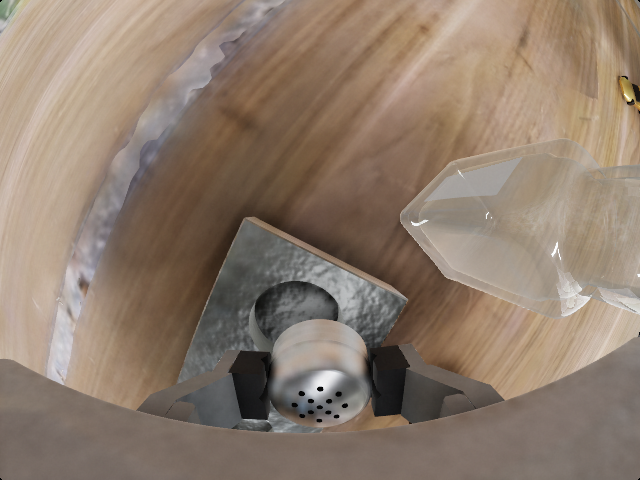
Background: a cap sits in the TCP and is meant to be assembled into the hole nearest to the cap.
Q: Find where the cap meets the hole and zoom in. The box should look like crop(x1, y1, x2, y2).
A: crop(210, 260, 430, 480)
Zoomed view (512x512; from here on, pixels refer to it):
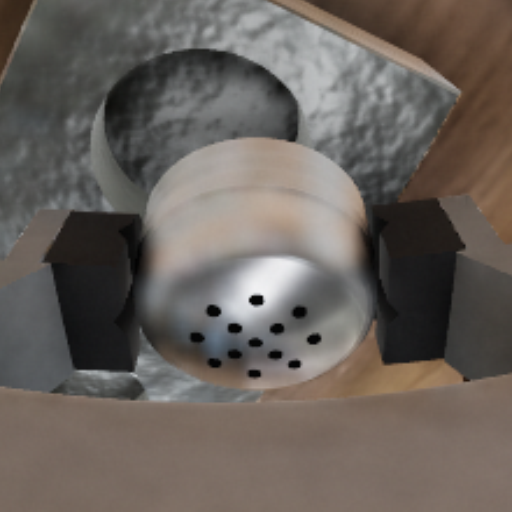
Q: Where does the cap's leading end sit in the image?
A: [255, 230]
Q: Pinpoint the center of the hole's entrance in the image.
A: [200, 155]
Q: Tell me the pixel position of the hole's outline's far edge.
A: [209, 248]
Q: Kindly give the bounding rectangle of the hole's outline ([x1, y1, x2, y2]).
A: [91, 49, 311, 247]
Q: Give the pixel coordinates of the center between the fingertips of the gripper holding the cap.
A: [255, 247]
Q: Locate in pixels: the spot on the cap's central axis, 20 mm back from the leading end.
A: [255, 328]
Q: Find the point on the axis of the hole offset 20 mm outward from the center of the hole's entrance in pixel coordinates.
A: [199, 220]
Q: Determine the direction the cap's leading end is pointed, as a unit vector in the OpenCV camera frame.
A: [0.00, -0.24, 0.97]
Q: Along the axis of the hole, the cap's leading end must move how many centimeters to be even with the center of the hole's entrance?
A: 0.60 cm
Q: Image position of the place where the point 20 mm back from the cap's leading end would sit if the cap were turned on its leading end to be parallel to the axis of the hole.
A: [267, 311]
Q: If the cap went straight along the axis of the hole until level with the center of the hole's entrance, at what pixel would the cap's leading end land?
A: [252, 211]
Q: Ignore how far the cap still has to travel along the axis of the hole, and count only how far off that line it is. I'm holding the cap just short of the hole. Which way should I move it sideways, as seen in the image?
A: Left.
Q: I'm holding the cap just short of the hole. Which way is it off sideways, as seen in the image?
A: Right.
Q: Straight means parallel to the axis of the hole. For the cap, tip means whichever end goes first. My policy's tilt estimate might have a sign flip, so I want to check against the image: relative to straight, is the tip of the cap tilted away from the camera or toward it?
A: The tip is tilted toward the camera.
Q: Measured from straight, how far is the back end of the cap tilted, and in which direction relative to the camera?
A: 8°, away from the camera
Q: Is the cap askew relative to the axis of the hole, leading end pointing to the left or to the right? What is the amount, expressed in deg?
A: right, 5°
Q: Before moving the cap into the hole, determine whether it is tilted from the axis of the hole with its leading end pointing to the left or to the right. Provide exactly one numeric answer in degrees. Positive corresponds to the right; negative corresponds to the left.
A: +5
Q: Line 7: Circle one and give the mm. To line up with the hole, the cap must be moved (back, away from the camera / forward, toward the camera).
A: Forward, toward the camera, 10.4 mm
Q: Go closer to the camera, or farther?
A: Closer.
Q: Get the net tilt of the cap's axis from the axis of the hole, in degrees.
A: 9°
